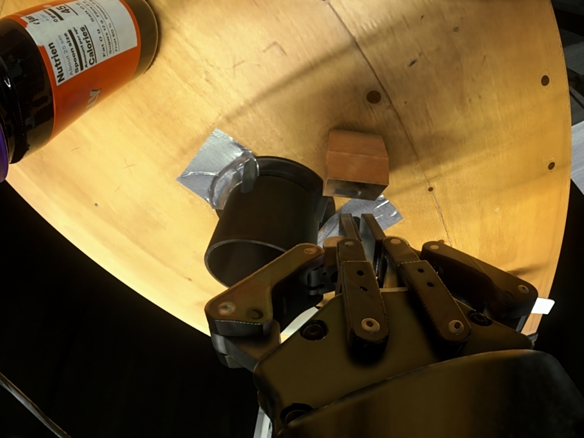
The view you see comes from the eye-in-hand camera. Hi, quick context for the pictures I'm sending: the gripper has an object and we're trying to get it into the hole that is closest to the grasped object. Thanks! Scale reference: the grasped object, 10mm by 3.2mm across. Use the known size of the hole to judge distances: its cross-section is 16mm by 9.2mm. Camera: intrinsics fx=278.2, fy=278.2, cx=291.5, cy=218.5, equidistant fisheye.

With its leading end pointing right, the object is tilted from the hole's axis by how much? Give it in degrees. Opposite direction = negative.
-5
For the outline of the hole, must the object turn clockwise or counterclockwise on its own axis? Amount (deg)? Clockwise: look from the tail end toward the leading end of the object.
Hard to tell from this view: somewhere between 22° clockwise and 9° counterclockwise. A closer look or another angle would help.
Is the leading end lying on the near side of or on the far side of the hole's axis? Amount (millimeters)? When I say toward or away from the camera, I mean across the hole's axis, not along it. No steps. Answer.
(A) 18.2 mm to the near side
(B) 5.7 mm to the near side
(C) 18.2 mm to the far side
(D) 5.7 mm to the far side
D
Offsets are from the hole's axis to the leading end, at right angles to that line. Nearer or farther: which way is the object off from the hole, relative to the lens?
Farther
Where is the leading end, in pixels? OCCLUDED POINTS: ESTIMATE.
(353, 216)
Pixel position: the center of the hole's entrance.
(347, 192)
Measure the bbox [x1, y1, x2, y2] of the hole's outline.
[334, 188, 361, 196]
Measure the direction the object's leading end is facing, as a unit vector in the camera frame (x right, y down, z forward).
[0.01, -0.96, 0.27]
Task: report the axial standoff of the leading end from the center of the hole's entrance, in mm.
14.0 mm
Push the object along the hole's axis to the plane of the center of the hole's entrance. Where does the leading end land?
(354, 195)
